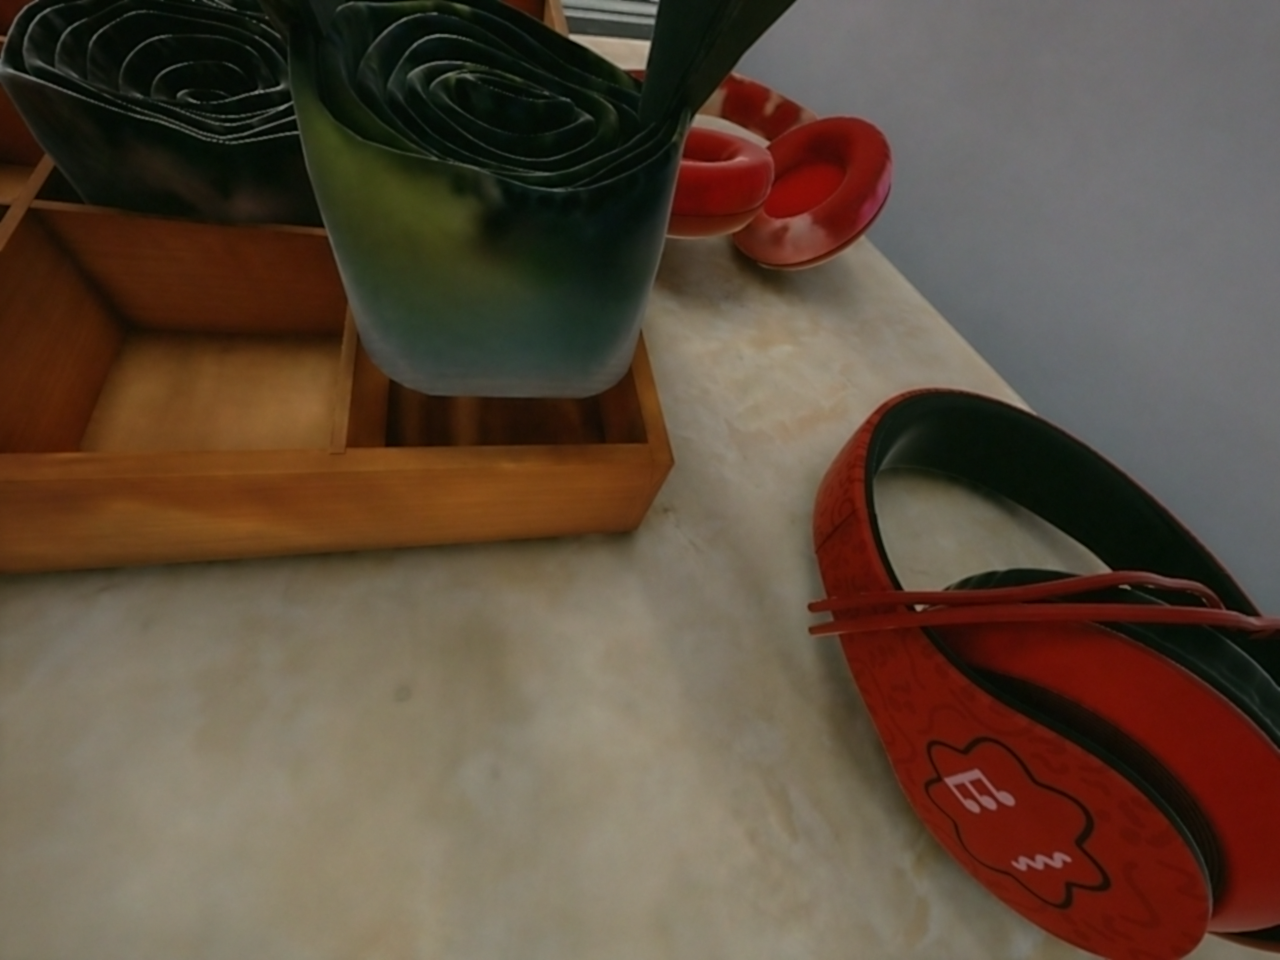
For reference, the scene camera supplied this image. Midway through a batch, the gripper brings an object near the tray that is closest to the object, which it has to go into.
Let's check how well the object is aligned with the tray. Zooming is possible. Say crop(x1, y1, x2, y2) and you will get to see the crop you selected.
crop(20, 0, 780, 760)
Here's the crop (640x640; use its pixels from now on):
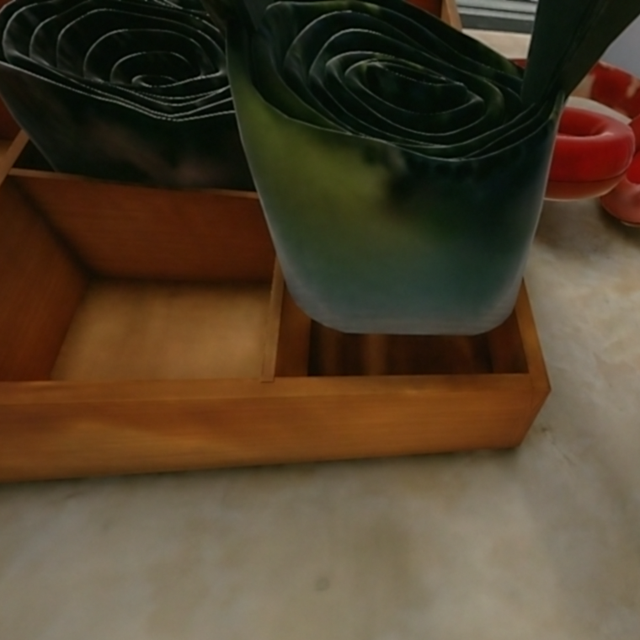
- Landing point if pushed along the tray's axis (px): (408, 262)
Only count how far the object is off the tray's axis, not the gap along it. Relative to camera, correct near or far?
Near
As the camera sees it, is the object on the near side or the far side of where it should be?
the far side
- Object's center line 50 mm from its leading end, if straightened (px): (412, 110)
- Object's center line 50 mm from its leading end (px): (412, 110)
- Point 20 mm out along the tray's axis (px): (407, 239)
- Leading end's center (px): (408, 253)
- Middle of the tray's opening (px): (406, 283)
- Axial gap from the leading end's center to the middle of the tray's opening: 4.4 mm
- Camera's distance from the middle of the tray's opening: 16.9 cm
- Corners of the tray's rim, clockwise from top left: (292, 201), (495, 220), (530, 373), (272, 377)
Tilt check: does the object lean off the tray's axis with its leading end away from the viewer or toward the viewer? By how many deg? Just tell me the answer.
0°
